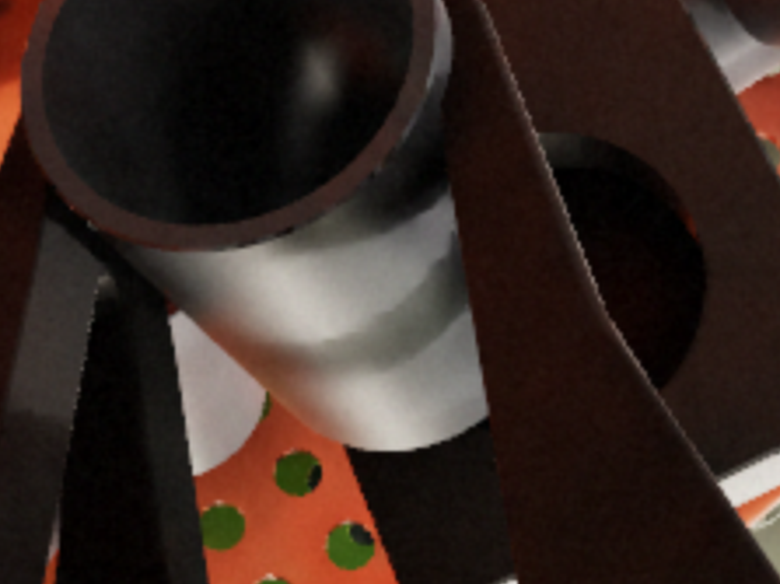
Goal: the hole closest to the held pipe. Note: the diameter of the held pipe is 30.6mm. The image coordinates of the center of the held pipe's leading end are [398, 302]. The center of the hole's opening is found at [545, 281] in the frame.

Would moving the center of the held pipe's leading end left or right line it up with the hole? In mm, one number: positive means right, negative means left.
14.3
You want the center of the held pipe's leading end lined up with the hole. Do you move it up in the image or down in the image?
Up
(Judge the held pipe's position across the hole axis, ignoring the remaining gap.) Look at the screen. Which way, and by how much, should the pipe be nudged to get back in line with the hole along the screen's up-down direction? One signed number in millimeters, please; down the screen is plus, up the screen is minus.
-3.1 mm
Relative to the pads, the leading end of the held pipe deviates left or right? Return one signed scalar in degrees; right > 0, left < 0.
0
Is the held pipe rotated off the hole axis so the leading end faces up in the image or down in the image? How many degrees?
5° down
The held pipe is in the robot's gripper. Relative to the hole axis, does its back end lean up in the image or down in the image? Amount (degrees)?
5° up
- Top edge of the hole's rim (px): [544, 132]
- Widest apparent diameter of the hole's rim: 318 px
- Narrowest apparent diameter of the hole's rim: 303 px
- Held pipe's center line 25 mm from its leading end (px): [335, 209]
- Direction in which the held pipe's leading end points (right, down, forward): [0.16, 0.41, 0.90]
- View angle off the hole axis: 17°
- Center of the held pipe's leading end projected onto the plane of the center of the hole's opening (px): [411, 316]
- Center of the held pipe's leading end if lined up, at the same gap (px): [536, 266]
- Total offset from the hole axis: 14.6 mm
